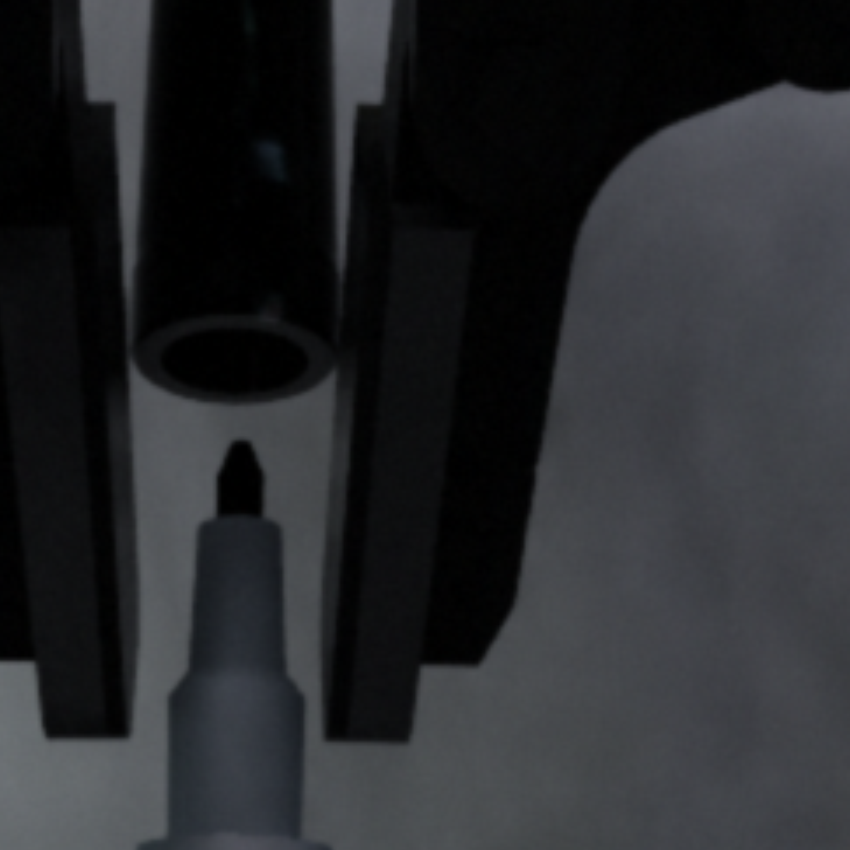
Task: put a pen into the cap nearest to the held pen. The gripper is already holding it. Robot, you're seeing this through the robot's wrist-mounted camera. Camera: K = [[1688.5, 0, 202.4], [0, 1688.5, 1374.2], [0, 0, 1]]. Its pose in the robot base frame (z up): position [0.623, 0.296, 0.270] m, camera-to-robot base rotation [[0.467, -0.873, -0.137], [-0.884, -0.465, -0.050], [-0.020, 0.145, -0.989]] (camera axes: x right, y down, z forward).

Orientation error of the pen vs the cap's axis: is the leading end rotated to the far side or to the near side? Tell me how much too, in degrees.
0°
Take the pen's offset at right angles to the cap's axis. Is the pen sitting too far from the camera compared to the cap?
Yes
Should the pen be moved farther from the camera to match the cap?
No
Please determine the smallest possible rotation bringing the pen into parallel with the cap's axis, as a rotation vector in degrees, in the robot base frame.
[0, 0, 0]
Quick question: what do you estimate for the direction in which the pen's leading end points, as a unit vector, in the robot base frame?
[0.89, 0.45, 0.00]
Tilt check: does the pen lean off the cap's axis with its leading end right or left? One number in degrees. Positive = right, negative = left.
0
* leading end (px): (241, 442)
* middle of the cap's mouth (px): (234, 362)
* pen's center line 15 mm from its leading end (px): (237, 639)
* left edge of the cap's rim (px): (160, 360)
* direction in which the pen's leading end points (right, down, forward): [0.02, -0.99, -0.15]
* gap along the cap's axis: 5.3 mm
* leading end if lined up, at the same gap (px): (232, 433)
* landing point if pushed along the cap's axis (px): (242, 371)
